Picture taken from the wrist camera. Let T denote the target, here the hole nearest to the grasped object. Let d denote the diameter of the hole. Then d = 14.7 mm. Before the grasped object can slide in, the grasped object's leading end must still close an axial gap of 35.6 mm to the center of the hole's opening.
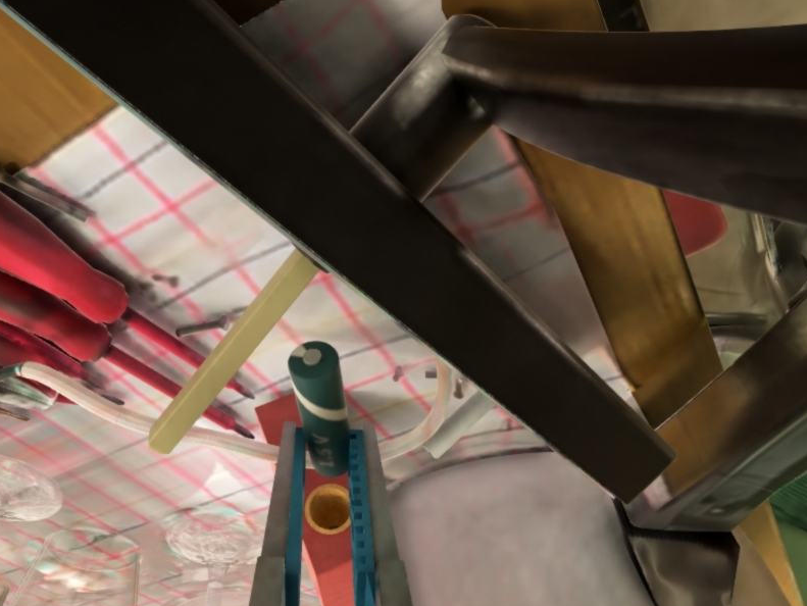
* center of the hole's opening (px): (330, 508)
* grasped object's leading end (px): (332, 457)
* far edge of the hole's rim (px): (326, 488)
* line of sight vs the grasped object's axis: 32°
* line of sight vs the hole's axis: 27°
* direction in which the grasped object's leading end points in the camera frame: [0.14, 0.79, 0.60]
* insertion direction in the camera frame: [0.12, 0.78, 0.61]
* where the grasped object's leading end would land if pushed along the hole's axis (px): (342, 514)
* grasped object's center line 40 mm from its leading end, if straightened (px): (319, 375)
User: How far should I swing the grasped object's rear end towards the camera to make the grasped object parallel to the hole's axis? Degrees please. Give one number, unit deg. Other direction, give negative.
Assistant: 1
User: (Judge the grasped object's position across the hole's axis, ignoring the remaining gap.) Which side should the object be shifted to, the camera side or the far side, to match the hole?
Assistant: The far side, 2.9 mm.
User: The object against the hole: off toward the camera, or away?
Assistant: toward the camera
